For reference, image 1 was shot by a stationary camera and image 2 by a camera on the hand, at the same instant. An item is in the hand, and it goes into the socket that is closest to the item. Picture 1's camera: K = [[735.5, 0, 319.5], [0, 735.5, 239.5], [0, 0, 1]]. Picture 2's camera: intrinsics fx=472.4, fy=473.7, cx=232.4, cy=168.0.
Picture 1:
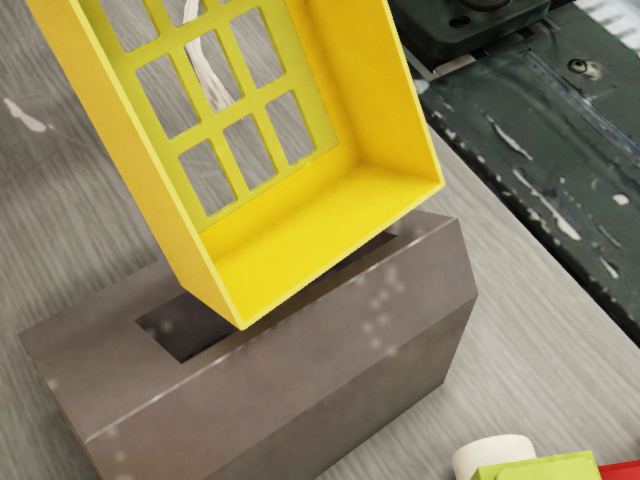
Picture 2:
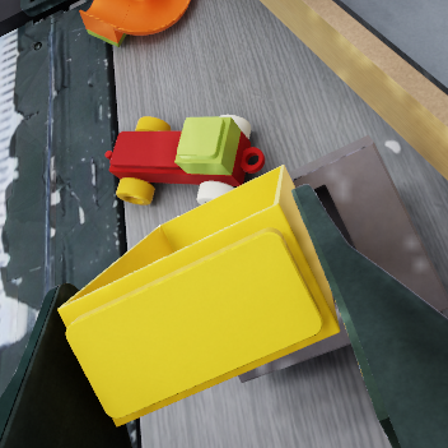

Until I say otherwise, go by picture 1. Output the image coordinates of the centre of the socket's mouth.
(264, 278)
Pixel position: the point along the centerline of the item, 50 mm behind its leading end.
(232, 50)
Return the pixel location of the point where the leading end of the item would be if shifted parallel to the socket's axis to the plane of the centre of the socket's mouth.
(327, 278)
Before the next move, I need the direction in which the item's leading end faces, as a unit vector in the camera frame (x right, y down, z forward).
[0.35, 0.82, 0.46]
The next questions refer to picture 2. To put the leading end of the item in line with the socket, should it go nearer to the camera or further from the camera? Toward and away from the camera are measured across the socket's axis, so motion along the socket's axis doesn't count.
further
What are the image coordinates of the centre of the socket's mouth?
(276, 250)
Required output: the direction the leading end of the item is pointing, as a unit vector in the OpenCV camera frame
[0.12, -0.10, 0.99]
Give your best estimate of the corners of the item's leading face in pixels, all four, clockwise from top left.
(157, 226), (284, 164), (319, 234), (191, 293)
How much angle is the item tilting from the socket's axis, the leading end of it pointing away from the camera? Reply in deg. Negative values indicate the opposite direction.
+7
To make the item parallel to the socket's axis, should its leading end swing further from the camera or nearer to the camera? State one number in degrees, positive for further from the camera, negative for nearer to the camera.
-7
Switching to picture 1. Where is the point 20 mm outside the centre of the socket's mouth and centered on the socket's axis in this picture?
(238, 213)
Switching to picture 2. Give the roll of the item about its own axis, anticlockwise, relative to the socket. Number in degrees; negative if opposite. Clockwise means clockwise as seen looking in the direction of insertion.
0
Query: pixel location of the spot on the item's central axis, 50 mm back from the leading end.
(220, 263)
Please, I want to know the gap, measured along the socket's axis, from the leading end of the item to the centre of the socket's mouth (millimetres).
12.0 mm
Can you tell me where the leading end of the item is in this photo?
(236, 230)
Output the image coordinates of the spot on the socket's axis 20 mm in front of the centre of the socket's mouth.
(272, 267)
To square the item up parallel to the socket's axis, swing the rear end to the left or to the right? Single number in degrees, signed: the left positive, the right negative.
+1
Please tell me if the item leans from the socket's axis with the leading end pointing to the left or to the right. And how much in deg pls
left, 1°
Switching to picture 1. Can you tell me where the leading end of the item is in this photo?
(312, 237)
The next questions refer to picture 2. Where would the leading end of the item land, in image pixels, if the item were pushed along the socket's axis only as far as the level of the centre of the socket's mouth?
(240, 222)
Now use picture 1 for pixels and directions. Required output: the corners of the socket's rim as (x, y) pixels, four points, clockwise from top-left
(132, 321), (325, 215), (399, 235), (181, 364)
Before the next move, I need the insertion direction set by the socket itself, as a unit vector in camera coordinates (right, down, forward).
[0.31, 0.88, 0.37]
